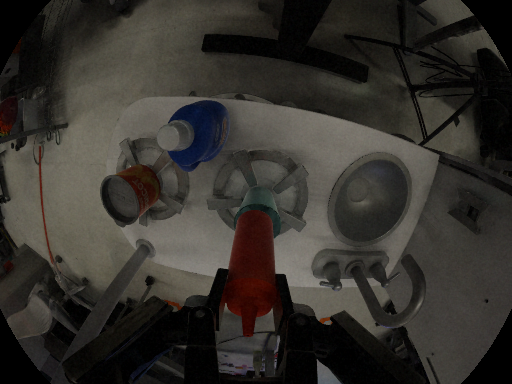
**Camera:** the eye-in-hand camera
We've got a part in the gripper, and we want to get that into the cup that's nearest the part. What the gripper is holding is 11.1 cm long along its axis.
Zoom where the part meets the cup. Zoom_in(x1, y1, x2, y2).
zoom_in(160, 150, 370, 360)
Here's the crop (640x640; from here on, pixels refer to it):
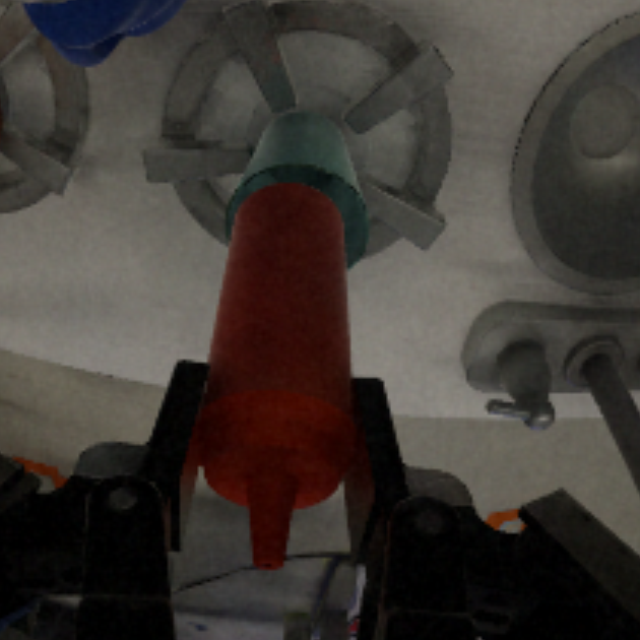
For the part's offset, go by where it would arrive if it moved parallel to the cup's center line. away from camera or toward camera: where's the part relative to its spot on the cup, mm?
toward camera, 5.4 mm
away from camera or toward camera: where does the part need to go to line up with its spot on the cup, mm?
away from camera, 5.4 mm
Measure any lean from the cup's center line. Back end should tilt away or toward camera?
toward
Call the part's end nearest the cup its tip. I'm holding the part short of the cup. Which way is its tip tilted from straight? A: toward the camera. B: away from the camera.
A
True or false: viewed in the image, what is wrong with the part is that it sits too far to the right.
False
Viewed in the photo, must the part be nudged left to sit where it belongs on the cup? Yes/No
No
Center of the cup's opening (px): [296, 229]
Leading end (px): [288, 228]
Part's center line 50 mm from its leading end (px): [281, 338]
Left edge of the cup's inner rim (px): [227, 224]
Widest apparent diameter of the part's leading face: 109 px
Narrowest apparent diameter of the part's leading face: 90 px
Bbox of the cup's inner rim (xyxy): [227, 166, 366, 285]
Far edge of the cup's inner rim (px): [292, 285]
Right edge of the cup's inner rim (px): [366, 233]
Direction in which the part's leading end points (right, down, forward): [0.03, -0.41, 0.91]
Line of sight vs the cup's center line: 31 degrees
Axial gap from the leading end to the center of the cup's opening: 8.5 mm
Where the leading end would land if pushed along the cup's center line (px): [289, 215]
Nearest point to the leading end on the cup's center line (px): [296, 243]
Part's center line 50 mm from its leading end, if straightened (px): [280, 330]
